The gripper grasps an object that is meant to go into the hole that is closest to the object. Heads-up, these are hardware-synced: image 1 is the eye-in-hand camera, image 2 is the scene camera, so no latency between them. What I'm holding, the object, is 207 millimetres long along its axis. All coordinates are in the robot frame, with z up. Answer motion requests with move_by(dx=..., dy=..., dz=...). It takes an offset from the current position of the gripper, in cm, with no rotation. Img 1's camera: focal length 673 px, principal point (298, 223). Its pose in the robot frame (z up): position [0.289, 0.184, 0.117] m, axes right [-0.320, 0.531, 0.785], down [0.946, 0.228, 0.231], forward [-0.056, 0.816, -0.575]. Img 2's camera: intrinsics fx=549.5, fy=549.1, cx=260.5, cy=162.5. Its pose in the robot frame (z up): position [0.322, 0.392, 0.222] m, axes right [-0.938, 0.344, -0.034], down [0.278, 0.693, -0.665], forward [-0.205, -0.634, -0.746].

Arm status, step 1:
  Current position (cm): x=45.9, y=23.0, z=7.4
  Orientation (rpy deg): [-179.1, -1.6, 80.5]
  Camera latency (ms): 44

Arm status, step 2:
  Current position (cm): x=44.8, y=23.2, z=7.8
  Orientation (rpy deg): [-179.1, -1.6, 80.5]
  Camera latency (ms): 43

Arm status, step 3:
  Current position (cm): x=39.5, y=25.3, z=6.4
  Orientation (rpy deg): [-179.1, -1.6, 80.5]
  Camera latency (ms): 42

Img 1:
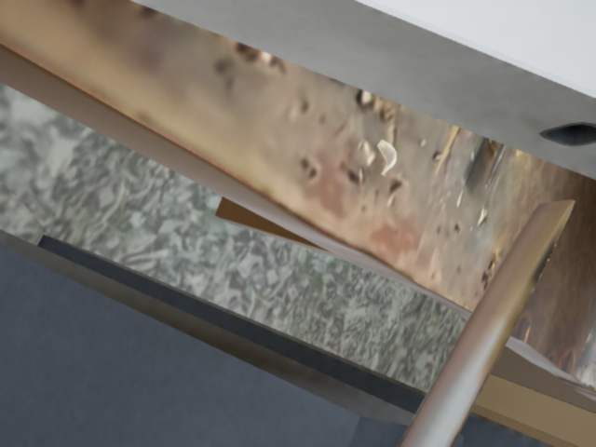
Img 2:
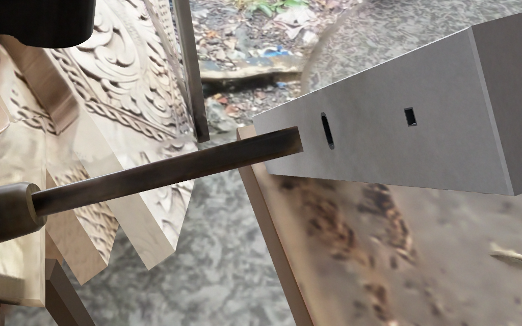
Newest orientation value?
[-179.1, -1.6, 80.5]

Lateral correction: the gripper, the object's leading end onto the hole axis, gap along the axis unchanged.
move_by(dx=0.0, dy=0.0, dz=0.0)
